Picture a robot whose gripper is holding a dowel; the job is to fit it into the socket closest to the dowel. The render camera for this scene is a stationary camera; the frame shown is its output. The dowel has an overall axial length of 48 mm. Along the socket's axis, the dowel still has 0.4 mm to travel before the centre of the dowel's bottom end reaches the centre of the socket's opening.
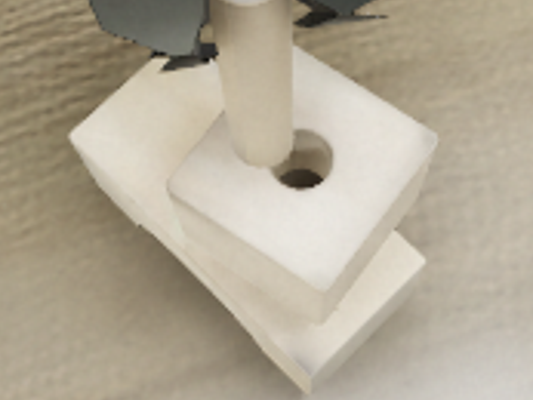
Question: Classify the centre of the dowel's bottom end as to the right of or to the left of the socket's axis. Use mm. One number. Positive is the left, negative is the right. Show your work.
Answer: Bottom at (262, 140), socket at (300, 158)
Gap along the axis ≈ 0.4 mm
Pushed straight in, it lands at (262, 141)
Its miss has a component of 37.2 px to the left
Scale that way ≈ 6.77 px/mm
Offset = 37.2 / 6.77 = 5.5 mm
=> 5.5
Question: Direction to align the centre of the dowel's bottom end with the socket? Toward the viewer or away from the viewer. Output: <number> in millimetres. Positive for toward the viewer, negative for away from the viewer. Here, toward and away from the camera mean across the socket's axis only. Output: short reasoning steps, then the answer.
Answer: Bottom at (262, 140), socket at (300, 158)
Gap along the axis ≈ 0.4 mm
Pushed straight in, it lands at (262, 141)
Its miss has a component of 19.4 px away from the viewer
Scale that way ≈ 6.32 px/mm
Offset = 19.4 / 6.32 = 3.1 mm
=> 3.1
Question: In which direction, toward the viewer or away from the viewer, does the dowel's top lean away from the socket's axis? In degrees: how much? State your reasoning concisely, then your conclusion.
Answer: If it were straight, the dowel would be seen about 21° from end-on
It's seen about 23° from end-on
Its top leans 23 - 21 = 2° away from the viewer, so its bottom points toward the viewer
=> 2 deg away
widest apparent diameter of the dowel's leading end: 63 px
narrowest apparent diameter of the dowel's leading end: 57 px
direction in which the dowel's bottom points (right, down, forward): [-0.04, 0.22, 0.97]
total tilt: 2 deg
